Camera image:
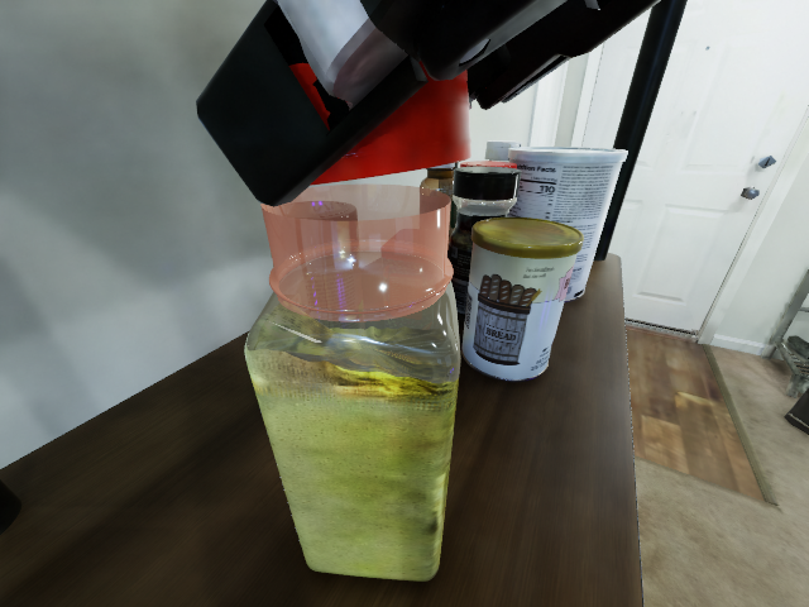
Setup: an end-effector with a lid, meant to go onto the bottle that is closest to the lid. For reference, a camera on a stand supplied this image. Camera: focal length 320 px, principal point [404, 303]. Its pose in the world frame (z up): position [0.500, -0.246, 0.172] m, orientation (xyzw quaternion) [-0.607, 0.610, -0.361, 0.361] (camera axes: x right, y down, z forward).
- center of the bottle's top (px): [363, 264]
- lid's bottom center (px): [366, 172]
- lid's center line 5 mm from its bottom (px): [363, 151]
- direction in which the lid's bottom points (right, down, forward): [0.13, 0.90, 0.43]
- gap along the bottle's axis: 24.4 mm
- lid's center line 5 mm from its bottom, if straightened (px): [365, 151]
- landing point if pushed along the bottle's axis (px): [371, 258]

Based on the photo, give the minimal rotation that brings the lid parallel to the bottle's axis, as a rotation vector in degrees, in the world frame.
[7, -3, 0]

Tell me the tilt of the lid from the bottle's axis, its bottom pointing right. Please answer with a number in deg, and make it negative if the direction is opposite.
+7

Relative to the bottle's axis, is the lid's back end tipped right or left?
left

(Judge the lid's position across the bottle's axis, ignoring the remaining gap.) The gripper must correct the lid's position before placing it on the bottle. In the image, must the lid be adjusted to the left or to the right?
To the left

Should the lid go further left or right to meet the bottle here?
left

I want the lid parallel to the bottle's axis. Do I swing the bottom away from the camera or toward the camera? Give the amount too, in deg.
4 degrees away

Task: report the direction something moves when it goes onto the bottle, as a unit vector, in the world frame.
[0.00, 0.00, -1.00]

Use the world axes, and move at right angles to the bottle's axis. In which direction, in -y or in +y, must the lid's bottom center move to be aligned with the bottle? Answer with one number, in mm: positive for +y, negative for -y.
+1.9

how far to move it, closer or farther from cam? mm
closer, 4.7 mm

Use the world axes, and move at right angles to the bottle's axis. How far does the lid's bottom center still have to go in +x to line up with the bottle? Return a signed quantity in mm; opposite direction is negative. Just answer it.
-5.0
